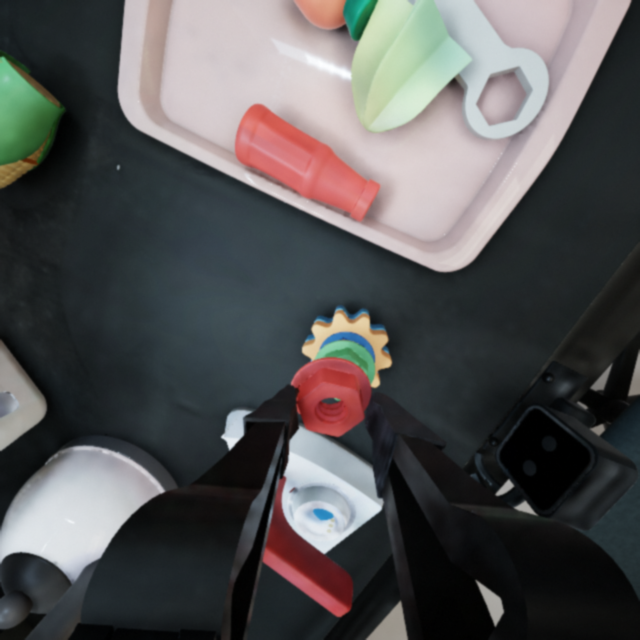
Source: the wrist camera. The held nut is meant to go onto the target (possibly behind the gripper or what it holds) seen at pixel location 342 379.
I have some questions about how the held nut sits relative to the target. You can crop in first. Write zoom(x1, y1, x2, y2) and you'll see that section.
zoom(260, 310, 420, 470)
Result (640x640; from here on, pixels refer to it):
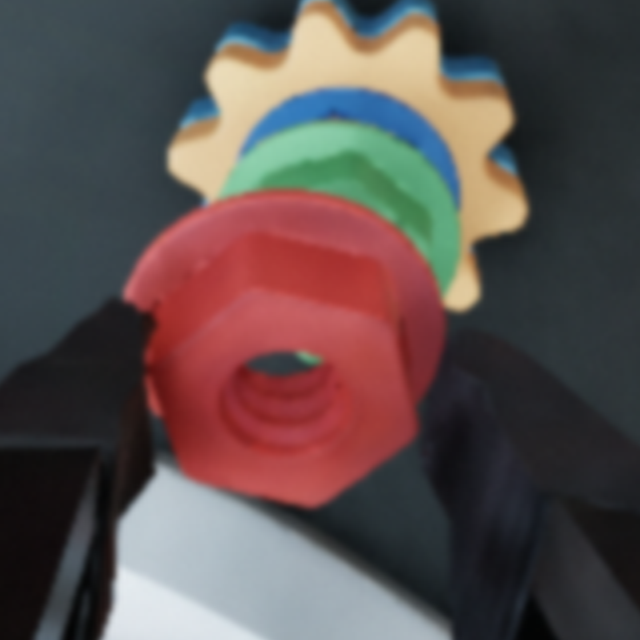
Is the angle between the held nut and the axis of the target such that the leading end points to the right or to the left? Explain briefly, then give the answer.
Leading end at [282, 325]
10 mm back along its center line: [284, 387]
If it were straight, that would be at [272, 376]
The difference has a component of 13.2 px to the right
At about 10.14 px/mm, that's 13.2 / 10.14 = 1.3 mm
Its rear end leans asin(1.3 / 10) = 7° that way, so its leading end points to the left
=> left
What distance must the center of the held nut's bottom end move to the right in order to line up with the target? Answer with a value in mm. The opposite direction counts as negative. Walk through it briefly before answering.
Leading end at [282, 325], target at [331, 276]
Gap along the axis ≈ 26.3 mm
Pushed straight on, it lands at [300, 221]
Its miss has a component of 38.7 px to the left
Scale that way ≈ 7.8 px/mm
Offset = 38.7 / 7.8 = 5.0 mm
=> 5.0
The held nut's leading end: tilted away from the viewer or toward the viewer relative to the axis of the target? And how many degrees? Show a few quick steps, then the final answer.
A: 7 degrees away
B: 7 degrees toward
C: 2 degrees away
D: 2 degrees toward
If it were straight, the held nut would be seen about 30° from end-on
It's seen about 37° from end-on
Its rear end leans 37 - 30 = 7° away from the viewer, so its leading end points toward the viewer
=> B
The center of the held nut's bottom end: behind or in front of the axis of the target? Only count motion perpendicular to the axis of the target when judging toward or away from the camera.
in front
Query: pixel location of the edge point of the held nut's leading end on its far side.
[263, 449]
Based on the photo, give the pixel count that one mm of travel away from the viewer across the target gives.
7.0
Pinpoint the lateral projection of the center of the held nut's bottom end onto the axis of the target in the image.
[319, 389]
